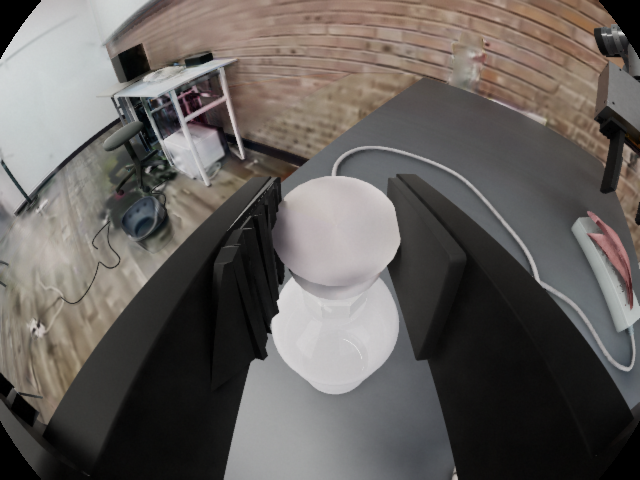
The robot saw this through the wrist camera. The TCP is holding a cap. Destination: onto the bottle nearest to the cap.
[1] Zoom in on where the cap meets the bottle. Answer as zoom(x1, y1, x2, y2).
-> zoom(260, 190, 420, 350)
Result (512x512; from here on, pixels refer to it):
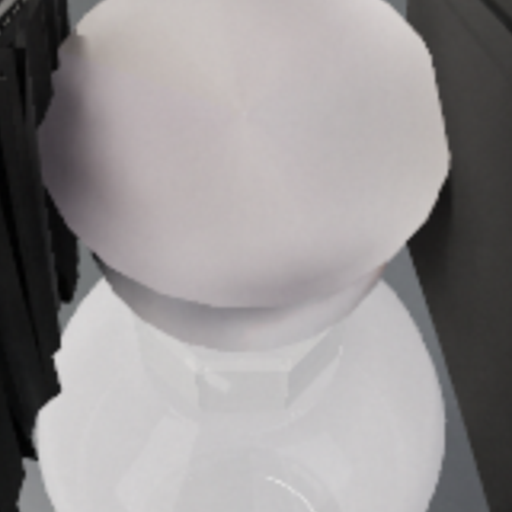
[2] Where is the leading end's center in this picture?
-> (242,199)
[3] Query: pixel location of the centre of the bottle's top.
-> (239,272)
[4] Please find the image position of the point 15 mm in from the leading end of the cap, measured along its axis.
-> (243,116)
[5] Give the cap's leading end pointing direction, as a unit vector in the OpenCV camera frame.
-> [0.05, 0.50, 0.87]
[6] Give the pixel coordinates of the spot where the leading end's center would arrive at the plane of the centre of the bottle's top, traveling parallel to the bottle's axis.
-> (242,273)
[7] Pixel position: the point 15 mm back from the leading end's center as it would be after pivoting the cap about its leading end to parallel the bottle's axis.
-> (241,98)
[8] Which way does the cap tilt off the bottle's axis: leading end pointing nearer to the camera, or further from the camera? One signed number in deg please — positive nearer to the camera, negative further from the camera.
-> -7
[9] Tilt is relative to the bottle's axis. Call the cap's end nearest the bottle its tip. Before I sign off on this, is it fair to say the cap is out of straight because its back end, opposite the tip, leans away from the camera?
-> No
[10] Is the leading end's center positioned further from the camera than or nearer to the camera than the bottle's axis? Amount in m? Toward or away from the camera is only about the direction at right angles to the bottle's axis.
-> 0.000 m
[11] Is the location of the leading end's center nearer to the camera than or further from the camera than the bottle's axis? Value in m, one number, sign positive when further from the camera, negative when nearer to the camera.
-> 0.000
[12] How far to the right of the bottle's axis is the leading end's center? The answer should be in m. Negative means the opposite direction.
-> 0.000
